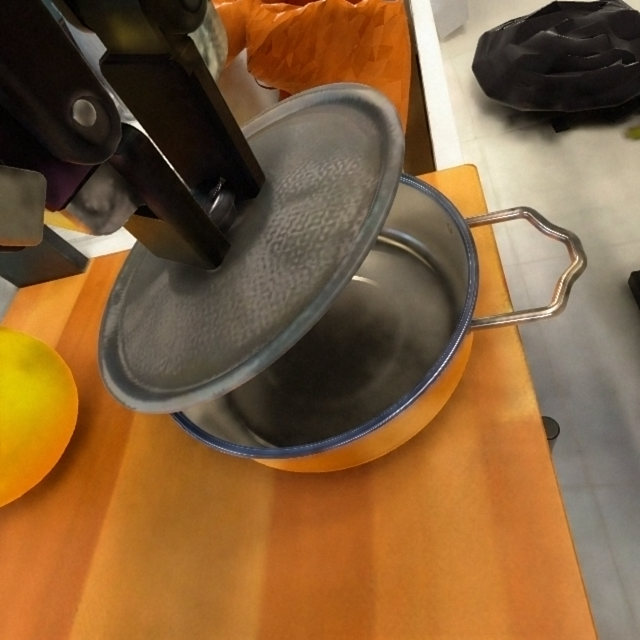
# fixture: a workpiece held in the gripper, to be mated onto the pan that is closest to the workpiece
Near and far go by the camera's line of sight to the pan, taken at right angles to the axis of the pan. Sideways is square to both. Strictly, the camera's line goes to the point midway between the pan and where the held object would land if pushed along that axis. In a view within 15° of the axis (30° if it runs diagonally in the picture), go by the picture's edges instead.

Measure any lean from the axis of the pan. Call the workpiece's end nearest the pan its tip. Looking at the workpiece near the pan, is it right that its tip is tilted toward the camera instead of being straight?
Yes

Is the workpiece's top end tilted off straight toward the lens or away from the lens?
Away from the lens, 8 degrees.

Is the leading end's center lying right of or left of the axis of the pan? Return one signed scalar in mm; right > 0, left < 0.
-6.5

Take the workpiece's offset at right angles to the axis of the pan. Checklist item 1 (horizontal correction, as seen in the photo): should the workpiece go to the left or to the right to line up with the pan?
Right

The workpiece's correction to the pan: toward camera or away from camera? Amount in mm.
Toward camera, 8.1 mm.

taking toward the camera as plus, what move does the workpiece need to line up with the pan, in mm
+8.1 mm

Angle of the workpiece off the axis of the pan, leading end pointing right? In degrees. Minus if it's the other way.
+11

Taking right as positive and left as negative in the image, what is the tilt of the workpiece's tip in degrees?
11°
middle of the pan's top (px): x=295, y=283
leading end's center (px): x=231, y=233
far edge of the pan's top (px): x=237, y=203
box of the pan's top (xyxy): [148, 164, 479, 459]
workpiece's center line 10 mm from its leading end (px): x=203, y=207
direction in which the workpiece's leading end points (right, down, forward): [0.56, 0.48, 0.67]
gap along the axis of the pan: 20.5 mm
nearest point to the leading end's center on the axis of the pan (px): x=263, y=234
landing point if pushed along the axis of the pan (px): x=266, y=279
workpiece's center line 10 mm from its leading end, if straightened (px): x=211, y=204
